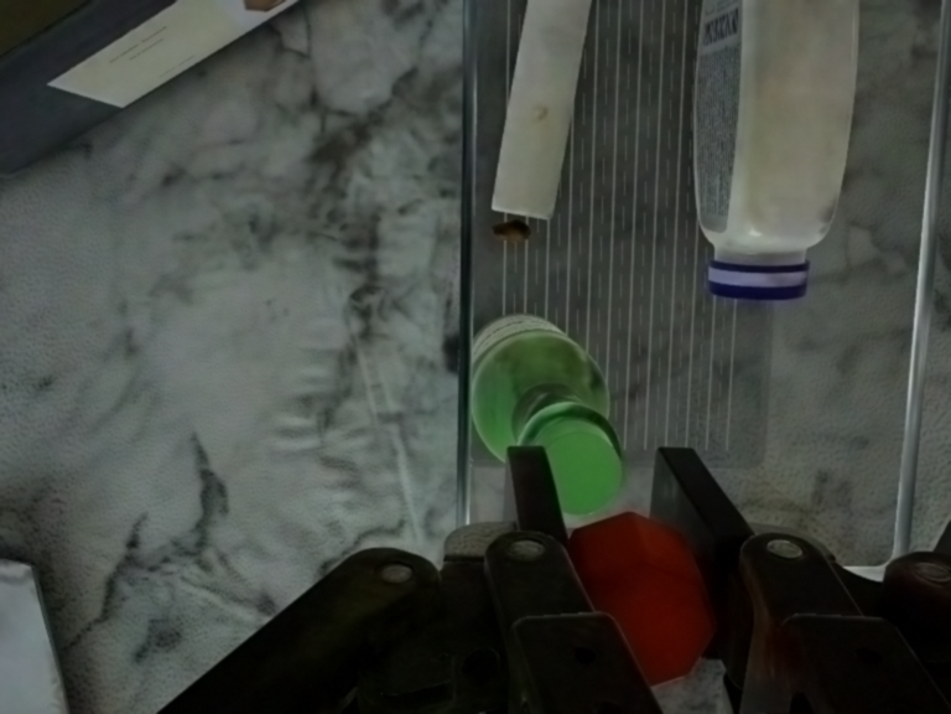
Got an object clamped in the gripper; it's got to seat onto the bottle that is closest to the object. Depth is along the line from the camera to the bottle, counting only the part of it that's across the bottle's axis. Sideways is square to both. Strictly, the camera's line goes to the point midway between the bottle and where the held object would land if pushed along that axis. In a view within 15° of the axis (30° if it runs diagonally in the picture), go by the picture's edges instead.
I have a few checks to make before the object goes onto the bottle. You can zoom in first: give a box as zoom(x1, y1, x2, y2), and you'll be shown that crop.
zoom(380, 324, 770, 714)
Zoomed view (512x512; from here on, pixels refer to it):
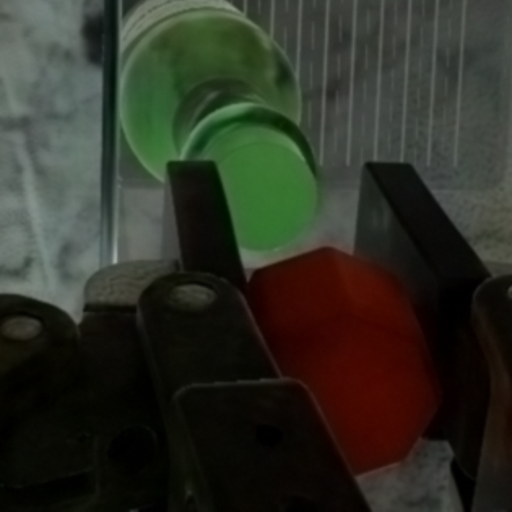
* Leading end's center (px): (319, 334)
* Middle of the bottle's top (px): (261, 197)
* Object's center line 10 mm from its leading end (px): (336, 383)
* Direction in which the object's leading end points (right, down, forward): [-0.03, -0.33, 0.94]
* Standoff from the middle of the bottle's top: 78.4 mm
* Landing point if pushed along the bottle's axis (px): (235, 172)

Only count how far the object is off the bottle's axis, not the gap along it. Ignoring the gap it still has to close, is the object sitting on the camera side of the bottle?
Yes

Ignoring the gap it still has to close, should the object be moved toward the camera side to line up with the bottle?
No

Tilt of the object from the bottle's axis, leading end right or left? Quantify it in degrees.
5 degrees right

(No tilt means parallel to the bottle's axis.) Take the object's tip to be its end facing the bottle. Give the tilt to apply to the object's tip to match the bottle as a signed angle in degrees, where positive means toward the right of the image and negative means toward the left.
-5°

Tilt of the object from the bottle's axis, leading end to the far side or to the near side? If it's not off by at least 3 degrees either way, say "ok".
Near side
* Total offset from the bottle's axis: 7.3 mm
